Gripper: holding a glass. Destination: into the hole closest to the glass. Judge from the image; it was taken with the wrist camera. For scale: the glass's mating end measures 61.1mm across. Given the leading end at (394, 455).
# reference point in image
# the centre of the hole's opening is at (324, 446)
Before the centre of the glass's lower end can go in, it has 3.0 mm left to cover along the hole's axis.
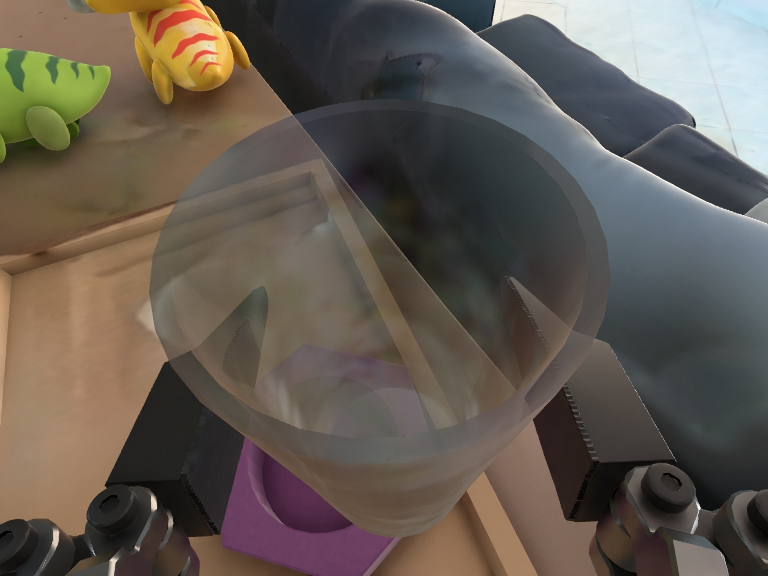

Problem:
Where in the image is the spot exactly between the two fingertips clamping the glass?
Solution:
(383, 284)

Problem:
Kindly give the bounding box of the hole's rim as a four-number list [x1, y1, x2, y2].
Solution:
[247, 375, 400, 532]

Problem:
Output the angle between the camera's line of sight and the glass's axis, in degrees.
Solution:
14°

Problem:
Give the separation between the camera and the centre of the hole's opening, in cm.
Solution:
20.6 cm

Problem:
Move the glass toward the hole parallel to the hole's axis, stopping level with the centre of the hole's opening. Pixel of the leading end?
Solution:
(394, 457)

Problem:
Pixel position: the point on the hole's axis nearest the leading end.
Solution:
(323, 444)

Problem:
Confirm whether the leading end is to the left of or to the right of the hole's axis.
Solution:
right

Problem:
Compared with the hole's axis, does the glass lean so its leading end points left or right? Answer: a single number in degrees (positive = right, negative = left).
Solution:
1

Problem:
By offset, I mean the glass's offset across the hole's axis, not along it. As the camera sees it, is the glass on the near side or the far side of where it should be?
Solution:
the near side

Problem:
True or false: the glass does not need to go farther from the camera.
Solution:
False

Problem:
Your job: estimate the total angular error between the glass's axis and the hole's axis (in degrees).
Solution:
1°
